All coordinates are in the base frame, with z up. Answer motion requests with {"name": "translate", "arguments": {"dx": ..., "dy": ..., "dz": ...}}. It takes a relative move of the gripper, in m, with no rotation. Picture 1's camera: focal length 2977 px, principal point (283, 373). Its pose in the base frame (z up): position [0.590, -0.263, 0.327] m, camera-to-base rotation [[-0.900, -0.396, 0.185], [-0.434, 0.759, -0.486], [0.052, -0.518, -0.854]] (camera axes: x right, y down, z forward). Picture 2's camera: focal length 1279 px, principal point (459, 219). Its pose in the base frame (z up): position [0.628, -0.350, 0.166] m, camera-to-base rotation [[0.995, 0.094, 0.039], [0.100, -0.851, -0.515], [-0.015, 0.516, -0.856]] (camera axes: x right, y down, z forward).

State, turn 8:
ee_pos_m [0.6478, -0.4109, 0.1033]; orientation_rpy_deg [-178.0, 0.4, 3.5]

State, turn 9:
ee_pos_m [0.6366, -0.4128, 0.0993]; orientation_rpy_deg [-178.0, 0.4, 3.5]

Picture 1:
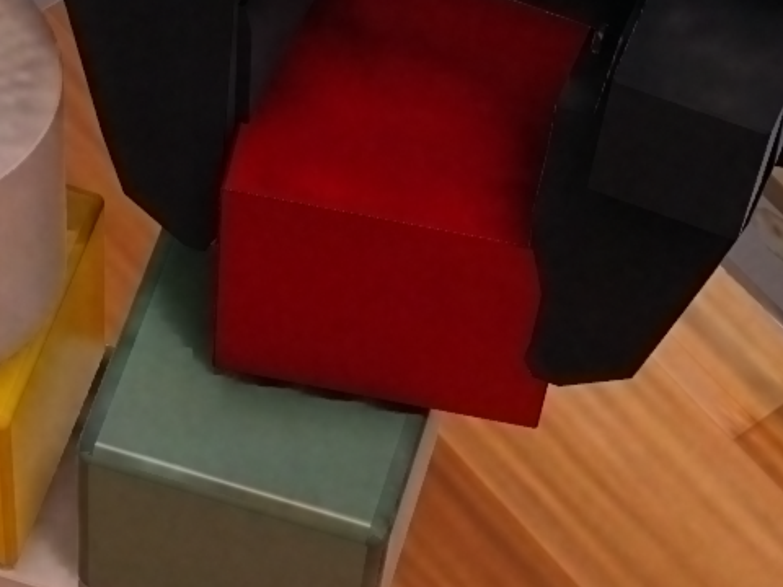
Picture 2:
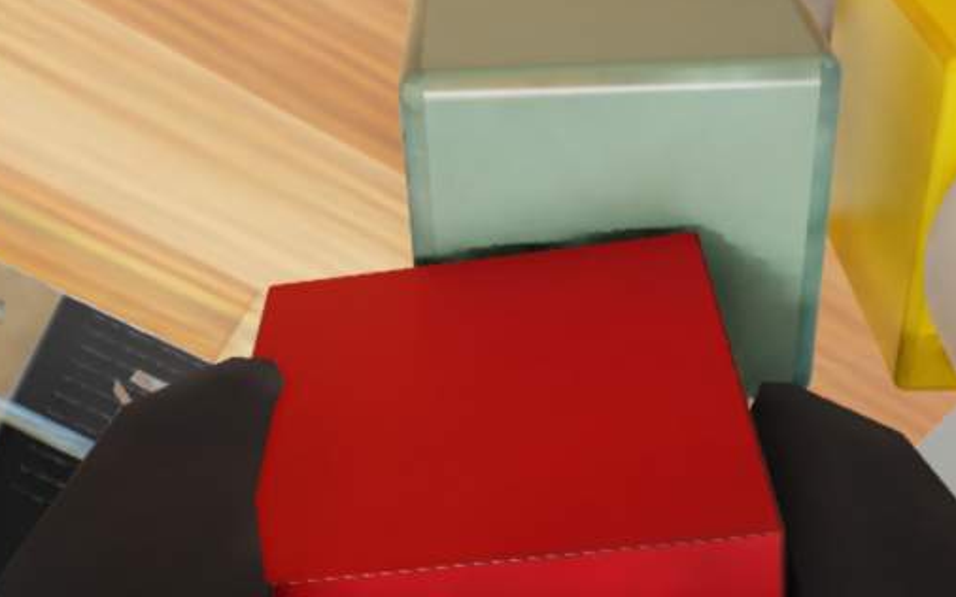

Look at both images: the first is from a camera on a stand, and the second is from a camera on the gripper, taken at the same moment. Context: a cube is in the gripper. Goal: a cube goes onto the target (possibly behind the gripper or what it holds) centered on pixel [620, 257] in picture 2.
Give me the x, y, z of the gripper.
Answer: [0.6366, -0.4128, 0.0993]

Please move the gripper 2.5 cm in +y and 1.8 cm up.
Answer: {"name": "translate", "arguments": {"dx": 0.0000, "dy": 0.0250, "dz": 0.0180}}

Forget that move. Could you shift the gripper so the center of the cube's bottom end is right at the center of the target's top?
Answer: {"name": "translate", "arguments": {"dx": 0.0067, "dy": 0.0138, "dz": -0.0015}}

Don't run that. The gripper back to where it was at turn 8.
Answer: {"name": "translate", "arguments": {"dx": 0.0112, "dy": 0.0019, "dz": 0.0040}}

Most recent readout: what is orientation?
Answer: [-178.0, 0.4, 3.5]
